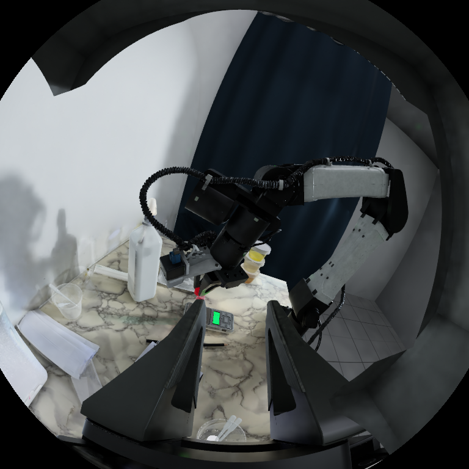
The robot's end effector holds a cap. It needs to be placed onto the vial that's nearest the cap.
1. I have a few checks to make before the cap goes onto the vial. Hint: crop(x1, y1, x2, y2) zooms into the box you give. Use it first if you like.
crop(140, 240, 240, 340)
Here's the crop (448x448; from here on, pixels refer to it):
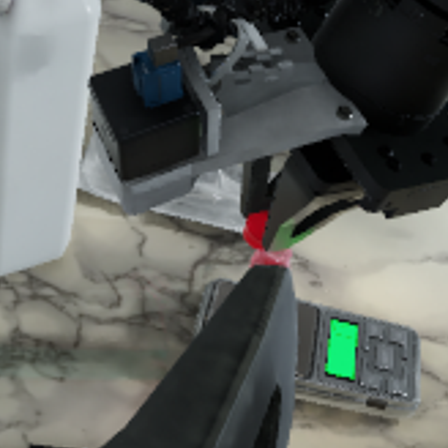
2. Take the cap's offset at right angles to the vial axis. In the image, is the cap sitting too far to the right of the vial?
No
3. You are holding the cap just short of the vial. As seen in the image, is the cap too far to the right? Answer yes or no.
No
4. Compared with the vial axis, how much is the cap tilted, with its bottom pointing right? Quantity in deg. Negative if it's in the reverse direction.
-8.6
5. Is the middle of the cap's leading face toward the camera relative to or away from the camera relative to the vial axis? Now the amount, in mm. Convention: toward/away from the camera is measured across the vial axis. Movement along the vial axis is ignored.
away, 1 mm
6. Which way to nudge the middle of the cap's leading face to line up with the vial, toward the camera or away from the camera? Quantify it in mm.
toward, 1 mm
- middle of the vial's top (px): [275, 248]
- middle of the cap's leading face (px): [259, 236]
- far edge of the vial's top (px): [279, 238]
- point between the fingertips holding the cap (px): [262, 230]
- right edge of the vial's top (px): [291, 254]
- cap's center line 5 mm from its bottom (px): [262, 230]
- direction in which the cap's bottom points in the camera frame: [-0.46, 0.75, 0.48]
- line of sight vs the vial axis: 47.8 degrees
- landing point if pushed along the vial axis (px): [257, 241]
